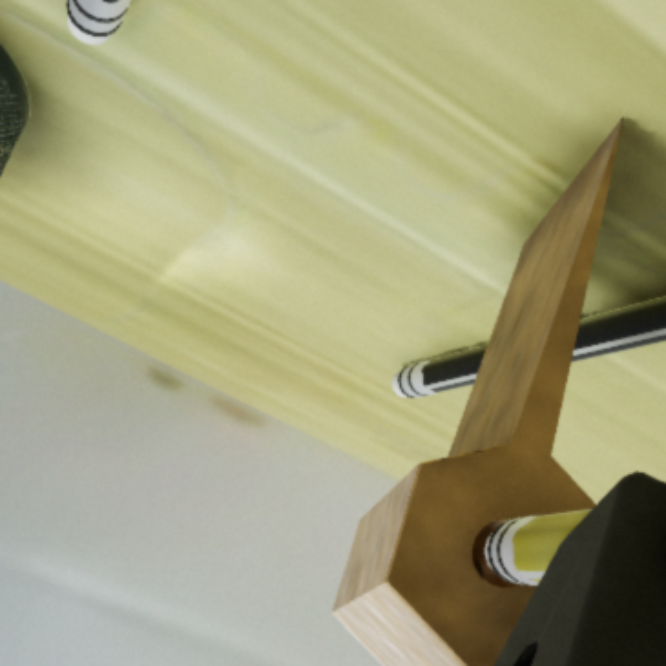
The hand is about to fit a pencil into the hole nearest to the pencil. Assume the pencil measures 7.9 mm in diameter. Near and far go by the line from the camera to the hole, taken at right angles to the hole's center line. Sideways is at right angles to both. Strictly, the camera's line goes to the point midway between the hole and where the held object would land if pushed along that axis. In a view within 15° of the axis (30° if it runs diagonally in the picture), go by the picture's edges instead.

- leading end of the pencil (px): (509, 551)
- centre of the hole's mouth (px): (505, 553)
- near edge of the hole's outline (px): (474, 567)
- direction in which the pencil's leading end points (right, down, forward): [-0.25, 0.05, 0.97]
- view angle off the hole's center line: 16°
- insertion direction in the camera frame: [-0.28, 0.16, 0.95]
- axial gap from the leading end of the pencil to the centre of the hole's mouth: 2.1 mm
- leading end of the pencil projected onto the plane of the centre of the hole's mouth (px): (505, 553)
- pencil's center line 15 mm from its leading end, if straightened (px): (543, 535)

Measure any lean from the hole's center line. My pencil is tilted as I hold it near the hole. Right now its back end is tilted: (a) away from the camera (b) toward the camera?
b

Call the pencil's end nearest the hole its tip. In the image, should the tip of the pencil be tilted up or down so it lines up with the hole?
down

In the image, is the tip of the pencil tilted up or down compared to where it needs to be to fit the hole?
up
